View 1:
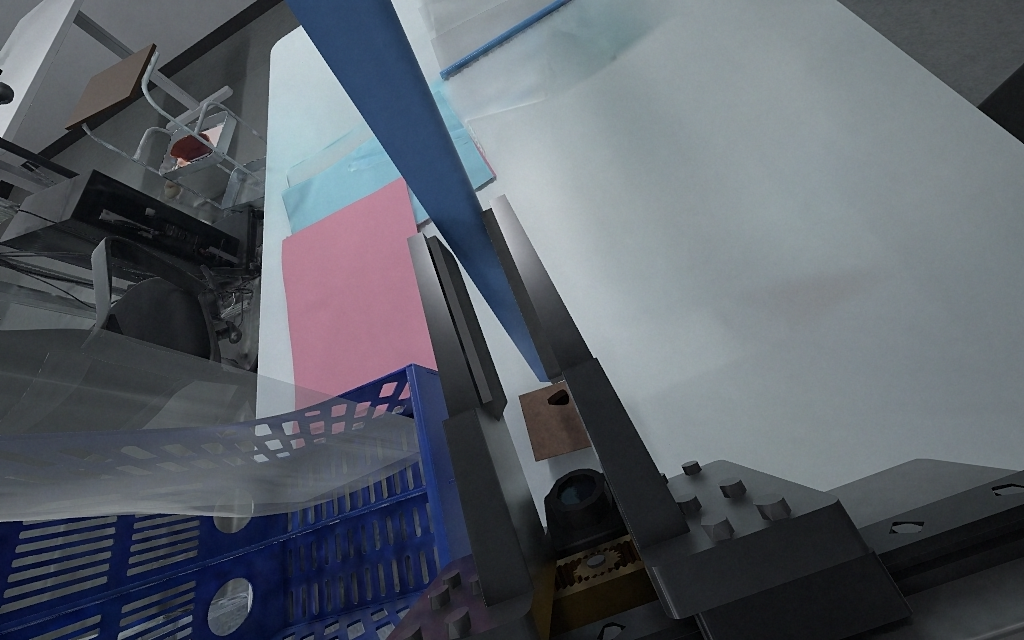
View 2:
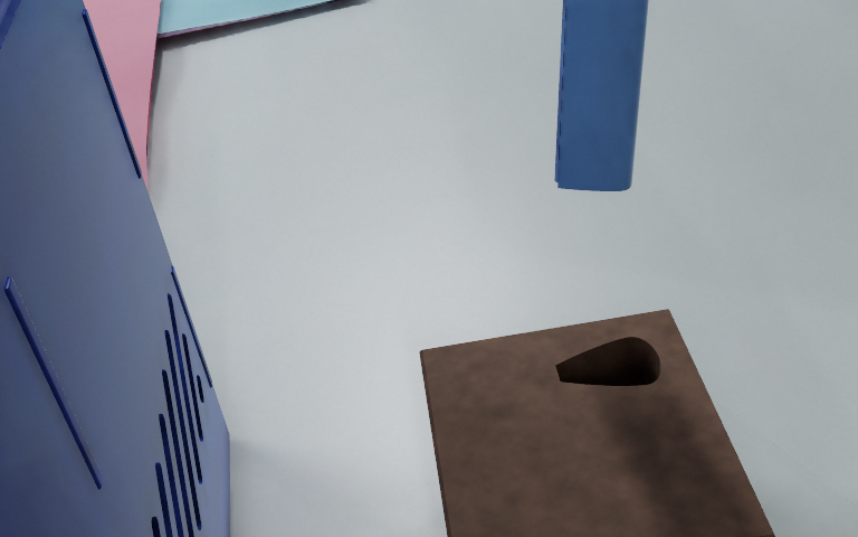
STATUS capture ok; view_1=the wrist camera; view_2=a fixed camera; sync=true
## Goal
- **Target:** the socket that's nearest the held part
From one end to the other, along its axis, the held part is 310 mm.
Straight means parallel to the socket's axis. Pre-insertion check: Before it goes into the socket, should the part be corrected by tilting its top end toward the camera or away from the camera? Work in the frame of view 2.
Its top end should be tilted 4° toward the camera.
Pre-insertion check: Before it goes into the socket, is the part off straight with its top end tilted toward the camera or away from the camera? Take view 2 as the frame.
Its top end is tilted 4° away from the camera.
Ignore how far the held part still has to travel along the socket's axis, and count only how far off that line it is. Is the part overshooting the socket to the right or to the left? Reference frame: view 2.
left
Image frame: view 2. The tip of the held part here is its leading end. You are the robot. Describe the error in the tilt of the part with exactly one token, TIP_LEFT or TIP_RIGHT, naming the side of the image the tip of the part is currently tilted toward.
TIP_LEFT
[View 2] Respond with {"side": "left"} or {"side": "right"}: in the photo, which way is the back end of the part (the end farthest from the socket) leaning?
{"side": "right"}
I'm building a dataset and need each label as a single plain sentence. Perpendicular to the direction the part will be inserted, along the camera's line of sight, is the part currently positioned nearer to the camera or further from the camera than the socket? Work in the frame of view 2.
It is positioned further from the camera.
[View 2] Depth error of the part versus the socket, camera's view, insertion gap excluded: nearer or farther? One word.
farther
